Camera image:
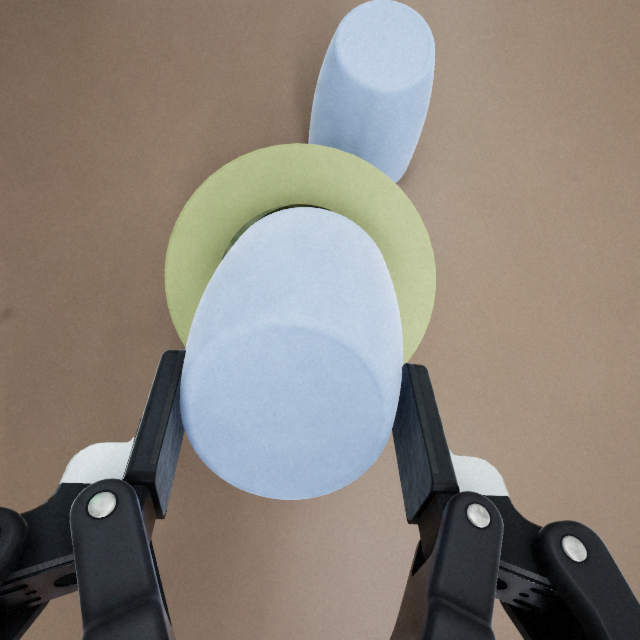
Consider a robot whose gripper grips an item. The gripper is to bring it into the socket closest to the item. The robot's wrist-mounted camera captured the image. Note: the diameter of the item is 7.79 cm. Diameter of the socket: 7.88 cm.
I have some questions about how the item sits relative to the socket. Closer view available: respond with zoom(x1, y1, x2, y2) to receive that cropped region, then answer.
zoom(200, 180, 570, 550)
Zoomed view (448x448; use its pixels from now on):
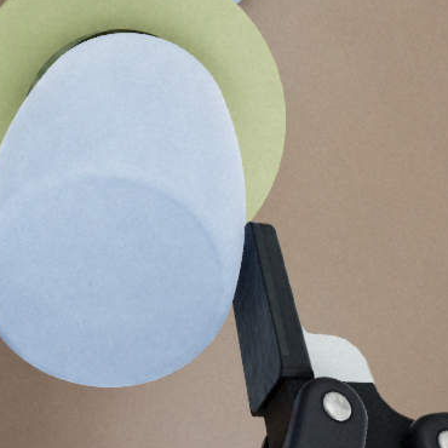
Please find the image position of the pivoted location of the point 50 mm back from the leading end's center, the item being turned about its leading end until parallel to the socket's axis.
(120, 168)
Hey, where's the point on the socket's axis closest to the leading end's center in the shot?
(119, 134)
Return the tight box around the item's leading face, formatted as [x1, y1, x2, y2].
[27, 33, 228, 226]
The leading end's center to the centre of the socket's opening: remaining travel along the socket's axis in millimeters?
Unclear when looking along the axis: about 0 to 14 mm. A look from the side would help.
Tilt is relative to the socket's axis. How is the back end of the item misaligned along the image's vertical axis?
Tilted down
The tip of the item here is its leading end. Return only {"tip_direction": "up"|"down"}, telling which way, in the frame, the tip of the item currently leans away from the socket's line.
{"tip_direction": "up"}
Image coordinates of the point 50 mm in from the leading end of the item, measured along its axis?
(120, 185)
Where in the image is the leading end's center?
(128, 136)
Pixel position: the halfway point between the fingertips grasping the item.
(116, 223)
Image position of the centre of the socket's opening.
(120, 131)
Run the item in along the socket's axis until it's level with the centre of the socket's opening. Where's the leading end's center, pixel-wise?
(129, 132)
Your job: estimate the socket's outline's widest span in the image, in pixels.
199 px
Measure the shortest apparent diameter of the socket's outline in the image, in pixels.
194 px
